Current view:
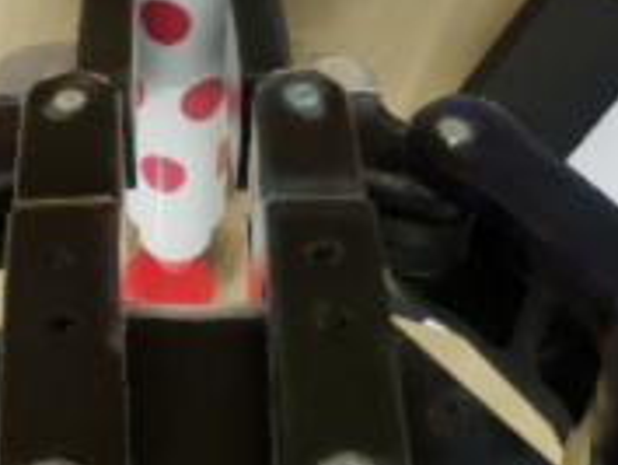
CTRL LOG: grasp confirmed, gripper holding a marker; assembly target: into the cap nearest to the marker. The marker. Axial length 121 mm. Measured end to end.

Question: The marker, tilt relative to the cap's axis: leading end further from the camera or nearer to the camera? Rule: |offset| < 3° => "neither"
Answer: neither
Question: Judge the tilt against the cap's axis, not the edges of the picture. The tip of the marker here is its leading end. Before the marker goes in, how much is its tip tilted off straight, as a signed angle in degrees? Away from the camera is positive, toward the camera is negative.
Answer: +2°
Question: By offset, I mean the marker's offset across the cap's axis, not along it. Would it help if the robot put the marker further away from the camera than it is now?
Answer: No
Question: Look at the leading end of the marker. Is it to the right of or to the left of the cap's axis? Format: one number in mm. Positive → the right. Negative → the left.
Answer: 0
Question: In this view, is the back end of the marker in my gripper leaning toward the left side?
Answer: Yes
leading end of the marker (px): (174,263)
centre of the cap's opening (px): (169,281)
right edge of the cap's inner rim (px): (204,290)
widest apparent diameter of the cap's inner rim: 72 px
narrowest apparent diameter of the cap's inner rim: 53 px
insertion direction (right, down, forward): [-0.19, 0.73, 0.65]
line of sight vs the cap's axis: 42°
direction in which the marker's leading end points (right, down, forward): [-0.03, 0.75, 0.67]
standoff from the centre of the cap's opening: 3 mm
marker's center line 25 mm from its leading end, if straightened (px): (198,166)
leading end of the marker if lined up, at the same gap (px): (172,270)
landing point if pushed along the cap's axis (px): (171,274)
